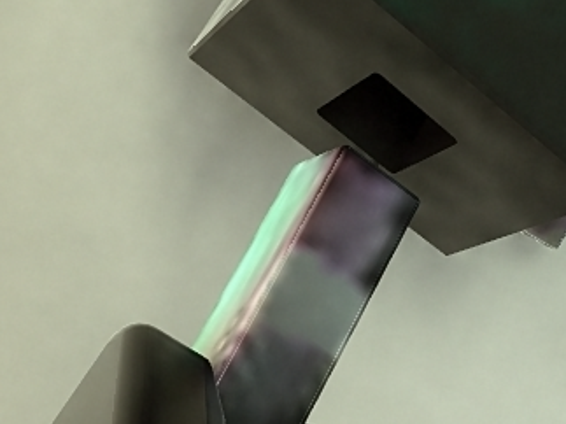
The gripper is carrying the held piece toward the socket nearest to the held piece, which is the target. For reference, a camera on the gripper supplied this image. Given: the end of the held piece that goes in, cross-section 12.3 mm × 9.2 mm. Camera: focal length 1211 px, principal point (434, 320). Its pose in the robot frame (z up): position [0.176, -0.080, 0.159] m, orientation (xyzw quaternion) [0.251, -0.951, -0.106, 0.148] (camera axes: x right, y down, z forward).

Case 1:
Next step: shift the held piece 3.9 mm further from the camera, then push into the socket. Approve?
Not yet. Swing the held piece's rear end 5.9° nearer to the camera, pivoting on its leading end. Then make that move, and slide it straight in.
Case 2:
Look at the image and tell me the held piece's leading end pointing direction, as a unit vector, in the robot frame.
[-0.07, -0.91, -0.40]
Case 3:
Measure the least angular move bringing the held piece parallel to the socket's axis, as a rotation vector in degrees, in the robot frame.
[5, 1, -2]
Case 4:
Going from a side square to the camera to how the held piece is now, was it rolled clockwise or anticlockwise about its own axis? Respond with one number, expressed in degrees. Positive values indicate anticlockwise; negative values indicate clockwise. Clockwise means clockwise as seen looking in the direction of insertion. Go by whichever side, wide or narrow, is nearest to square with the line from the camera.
-17.4
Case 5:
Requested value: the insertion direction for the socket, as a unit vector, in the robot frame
[-0.11, -0.87, -0.48]
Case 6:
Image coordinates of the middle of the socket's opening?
(385, 126)
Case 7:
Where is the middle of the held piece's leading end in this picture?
(357, 180)
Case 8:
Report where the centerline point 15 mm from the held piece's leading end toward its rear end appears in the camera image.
(281, 318)
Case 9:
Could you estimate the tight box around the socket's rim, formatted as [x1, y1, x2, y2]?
[313, 71, 461, 174]
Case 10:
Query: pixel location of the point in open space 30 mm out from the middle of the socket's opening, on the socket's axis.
(237, 381)
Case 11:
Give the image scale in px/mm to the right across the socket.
10.2
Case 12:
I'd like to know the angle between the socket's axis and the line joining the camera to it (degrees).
60.8
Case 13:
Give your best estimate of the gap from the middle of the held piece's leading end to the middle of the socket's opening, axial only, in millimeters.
8.6
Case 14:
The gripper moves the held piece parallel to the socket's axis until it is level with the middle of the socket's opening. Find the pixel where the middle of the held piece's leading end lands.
(398, 110)
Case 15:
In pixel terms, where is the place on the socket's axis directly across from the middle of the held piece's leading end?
(345, 194)
